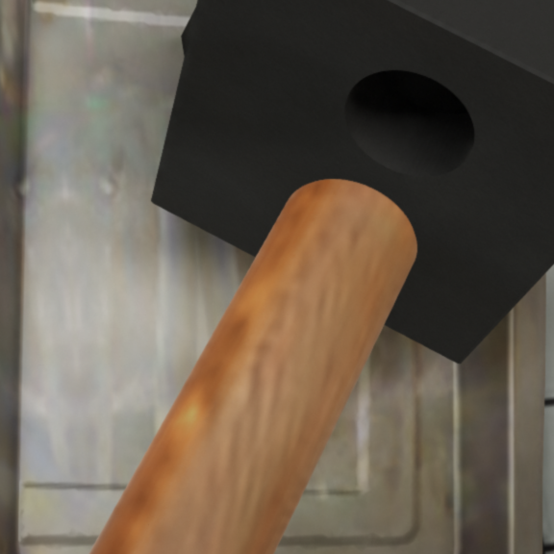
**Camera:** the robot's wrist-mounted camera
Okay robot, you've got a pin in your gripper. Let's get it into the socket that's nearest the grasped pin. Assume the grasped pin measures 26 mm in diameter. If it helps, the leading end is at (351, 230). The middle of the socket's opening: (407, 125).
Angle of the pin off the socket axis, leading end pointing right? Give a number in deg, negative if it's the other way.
-0.6
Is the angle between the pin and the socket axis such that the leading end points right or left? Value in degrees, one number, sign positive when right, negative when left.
-0.6
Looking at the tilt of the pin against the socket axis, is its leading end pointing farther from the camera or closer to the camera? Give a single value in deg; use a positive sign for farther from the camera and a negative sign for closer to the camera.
3.9
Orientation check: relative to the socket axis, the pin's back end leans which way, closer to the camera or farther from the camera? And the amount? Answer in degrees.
3.9 degrees closer
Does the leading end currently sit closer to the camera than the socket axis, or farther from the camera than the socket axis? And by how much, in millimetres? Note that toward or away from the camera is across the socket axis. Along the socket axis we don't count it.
5.9 mm closer
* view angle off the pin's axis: 48.8 degrees
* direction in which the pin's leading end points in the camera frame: [0.45, -0.79, 0.42]
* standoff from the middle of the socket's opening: 33.6 mm
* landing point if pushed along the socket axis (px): (417, 106)
